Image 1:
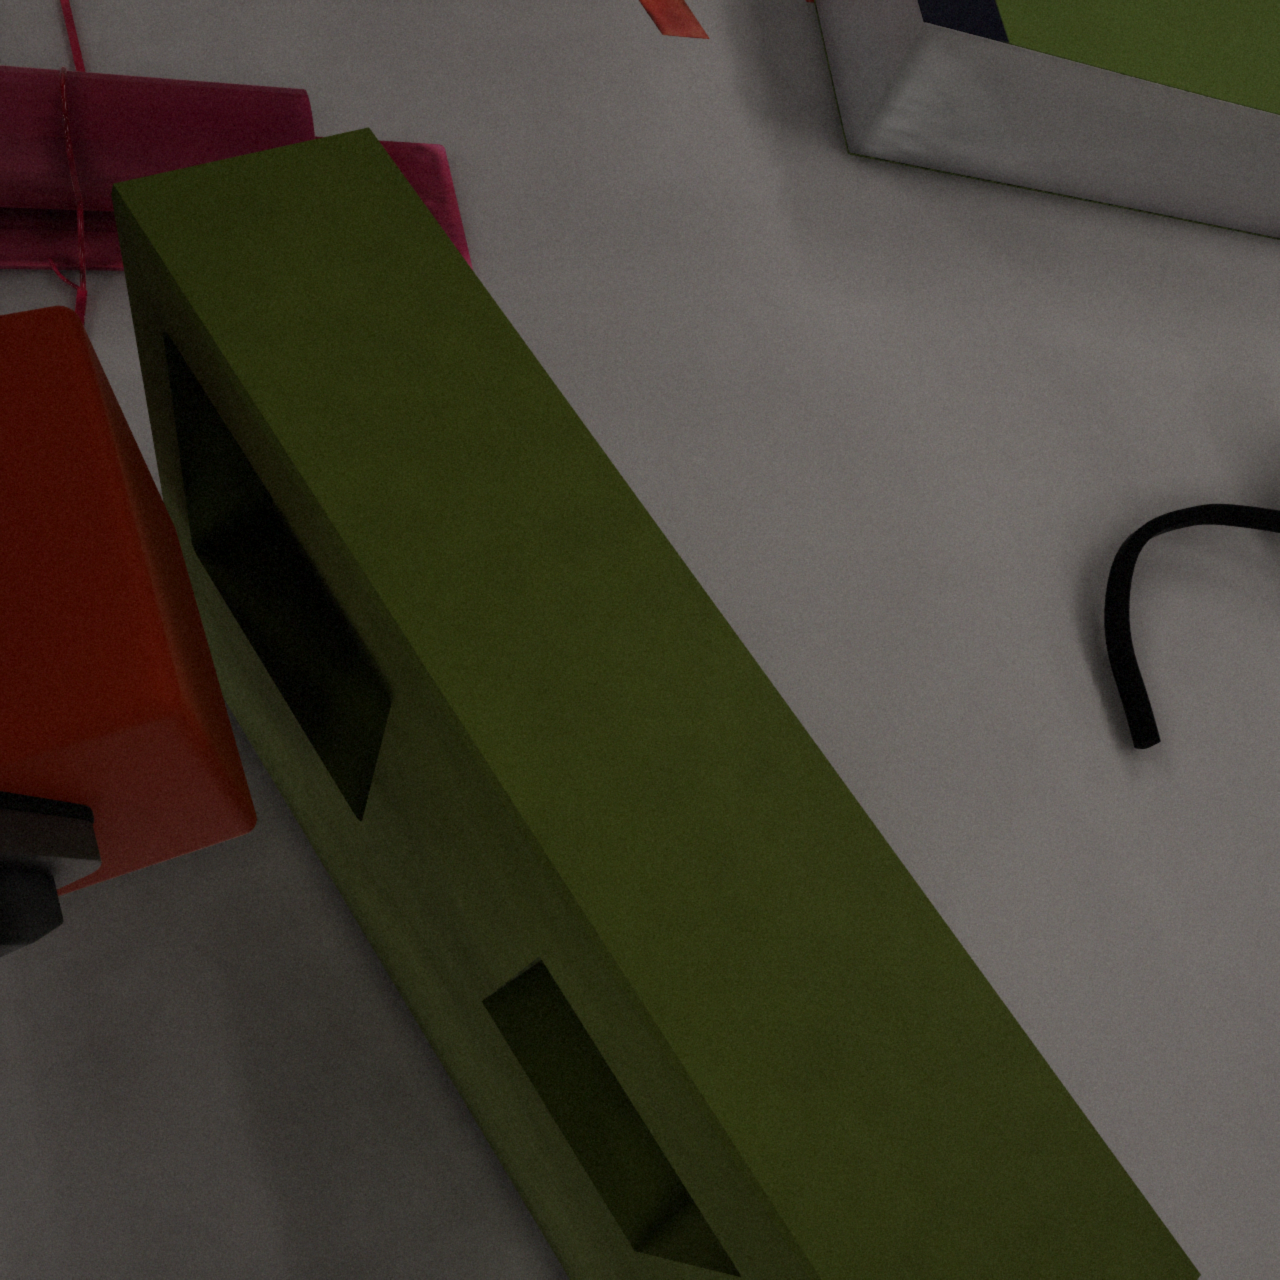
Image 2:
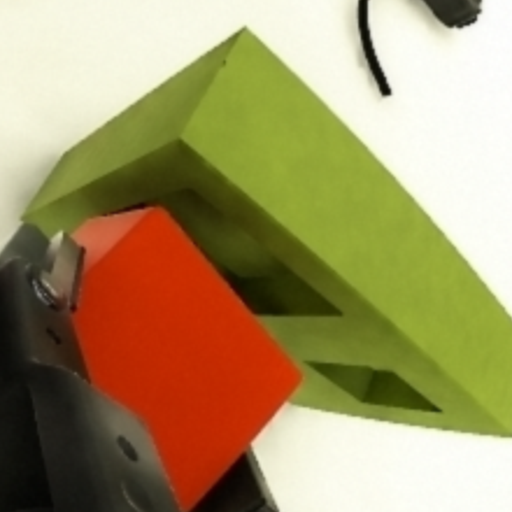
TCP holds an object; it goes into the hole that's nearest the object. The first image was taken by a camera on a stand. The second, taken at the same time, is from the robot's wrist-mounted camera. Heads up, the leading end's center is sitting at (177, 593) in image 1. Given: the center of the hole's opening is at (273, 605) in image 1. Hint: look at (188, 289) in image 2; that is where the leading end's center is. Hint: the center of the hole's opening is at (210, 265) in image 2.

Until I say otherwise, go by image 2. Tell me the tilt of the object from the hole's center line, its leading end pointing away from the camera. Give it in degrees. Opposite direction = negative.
-1
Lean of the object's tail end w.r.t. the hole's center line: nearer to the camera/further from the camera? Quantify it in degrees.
1 degree further
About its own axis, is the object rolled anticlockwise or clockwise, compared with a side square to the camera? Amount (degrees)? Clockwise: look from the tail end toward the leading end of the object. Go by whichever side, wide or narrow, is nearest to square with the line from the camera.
21 degrees clockwise
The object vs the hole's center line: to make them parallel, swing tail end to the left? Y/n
No
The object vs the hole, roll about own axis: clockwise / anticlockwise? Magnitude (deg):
2 degrees anticlockwise
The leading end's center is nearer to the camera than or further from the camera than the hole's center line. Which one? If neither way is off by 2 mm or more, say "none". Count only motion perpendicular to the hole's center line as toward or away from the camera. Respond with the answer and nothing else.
Nearer
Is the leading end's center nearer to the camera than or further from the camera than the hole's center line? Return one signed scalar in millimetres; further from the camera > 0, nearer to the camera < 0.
-5.8
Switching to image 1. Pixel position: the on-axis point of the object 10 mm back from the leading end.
(90, 616)
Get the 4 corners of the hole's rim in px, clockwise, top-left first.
(161, 323), (394, 690), (361, 825), (192, 548)
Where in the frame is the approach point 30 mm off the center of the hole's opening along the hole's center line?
(30, 711)
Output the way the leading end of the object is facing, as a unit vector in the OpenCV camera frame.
[0.91, -0.28, 0.30]
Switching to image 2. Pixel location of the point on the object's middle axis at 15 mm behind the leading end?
(143, 335)
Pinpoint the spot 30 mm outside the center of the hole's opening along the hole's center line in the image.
(154, 371)
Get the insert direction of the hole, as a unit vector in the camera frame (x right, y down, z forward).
[0.47, -0.78, 0.40]
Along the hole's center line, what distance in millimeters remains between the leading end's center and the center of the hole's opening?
10.0 mm
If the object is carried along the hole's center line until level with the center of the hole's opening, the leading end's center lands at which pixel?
(206, 254)
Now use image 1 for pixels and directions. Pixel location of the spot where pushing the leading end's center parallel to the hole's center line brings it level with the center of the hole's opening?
(255, 561)
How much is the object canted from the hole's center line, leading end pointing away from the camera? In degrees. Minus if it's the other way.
-13
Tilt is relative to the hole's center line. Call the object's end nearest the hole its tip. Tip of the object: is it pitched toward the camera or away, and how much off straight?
Toward, 13°
